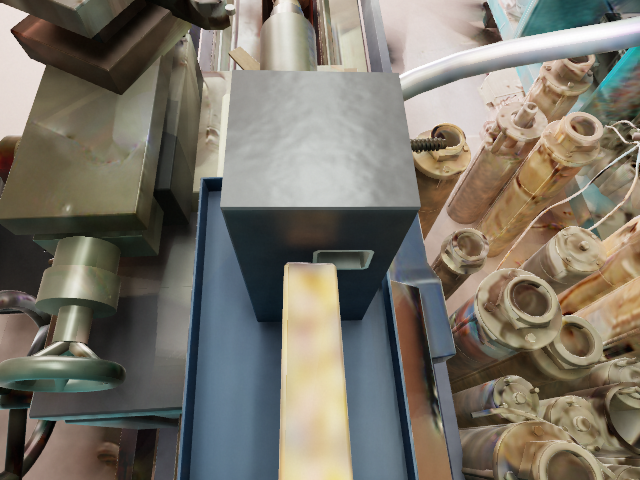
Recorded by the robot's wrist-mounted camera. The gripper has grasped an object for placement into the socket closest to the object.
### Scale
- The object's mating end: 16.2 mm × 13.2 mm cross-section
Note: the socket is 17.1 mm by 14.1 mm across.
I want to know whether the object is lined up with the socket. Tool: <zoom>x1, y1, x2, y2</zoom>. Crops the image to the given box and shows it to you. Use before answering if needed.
<zoom>170, 220, 430, 480</zoom>
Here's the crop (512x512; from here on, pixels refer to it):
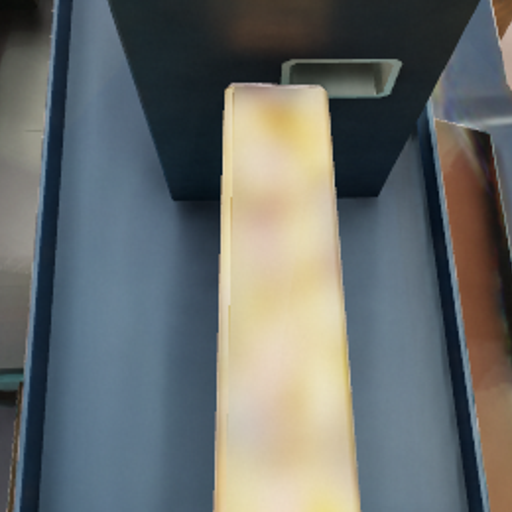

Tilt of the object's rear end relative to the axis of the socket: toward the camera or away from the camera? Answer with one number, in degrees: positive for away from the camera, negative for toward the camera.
-7

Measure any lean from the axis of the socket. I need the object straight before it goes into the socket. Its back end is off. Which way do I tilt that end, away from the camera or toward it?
Away from the camera.

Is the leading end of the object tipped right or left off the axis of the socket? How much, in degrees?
0°

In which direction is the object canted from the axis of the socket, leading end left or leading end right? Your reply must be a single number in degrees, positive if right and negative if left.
0

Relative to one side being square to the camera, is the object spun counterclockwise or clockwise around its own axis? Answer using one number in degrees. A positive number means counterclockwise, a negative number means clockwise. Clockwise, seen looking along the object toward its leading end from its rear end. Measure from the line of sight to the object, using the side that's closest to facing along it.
-5

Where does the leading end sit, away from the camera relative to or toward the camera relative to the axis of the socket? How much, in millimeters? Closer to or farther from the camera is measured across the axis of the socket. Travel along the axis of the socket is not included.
toward, 8.7 mm

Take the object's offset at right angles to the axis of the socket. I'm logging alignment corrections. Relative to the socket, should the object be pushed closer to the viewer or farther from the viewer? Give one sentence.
It should be pushed farther from the viewer.

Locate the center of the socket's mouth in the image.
[338, 79]

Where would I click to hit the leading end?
[273, 101]

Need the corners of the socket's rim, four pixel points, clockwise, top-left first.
[290, 62], [394, 61], [382, 94], [287, 95]

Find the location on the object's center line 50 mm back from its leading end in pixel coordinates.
[279, 455]

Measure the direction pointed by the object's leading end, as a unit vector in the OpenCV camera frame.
[-0.03, -0.84, 0.54]

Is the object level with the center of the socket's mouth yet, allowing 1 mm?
no

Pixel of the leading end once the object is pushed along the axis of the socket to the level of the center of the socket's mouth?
[273, 60]

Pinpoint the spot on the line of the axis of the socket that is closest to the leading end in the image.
[341, 118]
